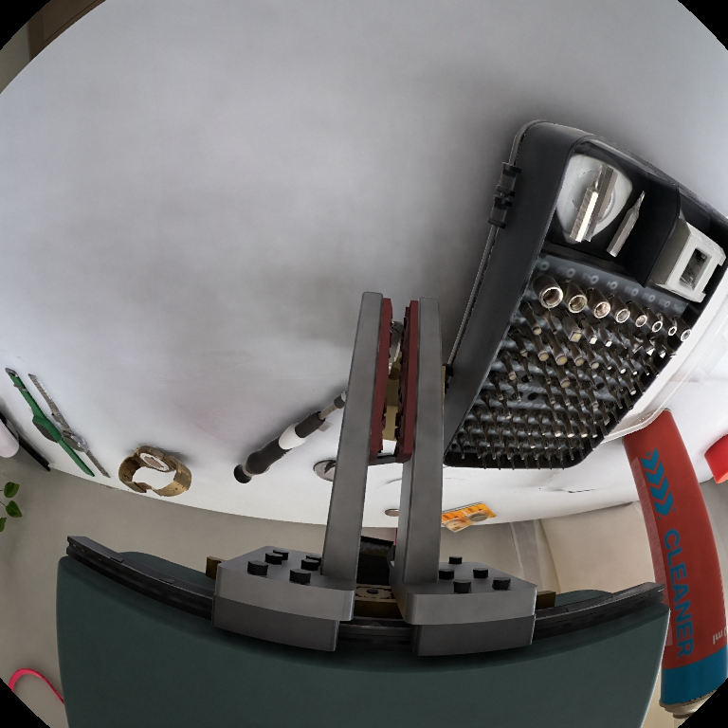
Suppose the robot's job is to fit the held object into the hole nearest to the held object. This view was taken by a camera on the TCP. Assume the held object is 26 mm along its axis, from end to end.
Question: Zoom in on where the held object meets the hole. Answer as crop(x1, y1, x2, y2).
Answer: crop(340, 300, 440, 400)
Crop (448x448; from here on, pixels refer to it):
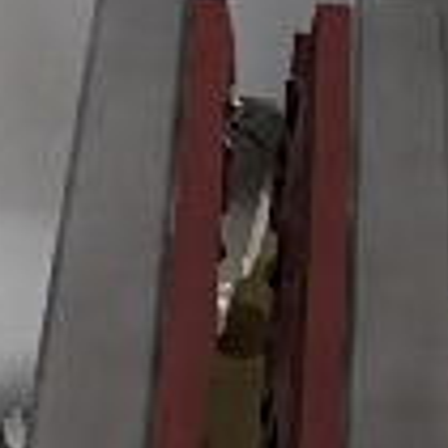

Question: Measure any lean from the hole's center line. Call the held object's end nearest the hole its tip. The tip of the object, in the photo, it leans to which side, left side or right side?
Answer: right

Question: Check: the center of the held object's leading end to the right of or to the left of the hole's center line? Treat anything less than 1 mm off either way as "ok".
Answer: Left
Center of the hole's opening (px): [238, 329]
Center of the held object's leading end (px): [211, 316]
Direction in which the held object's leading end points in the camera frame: [-0.05, 0.50, 0.87]
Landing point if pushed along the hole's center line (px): [208, 324]
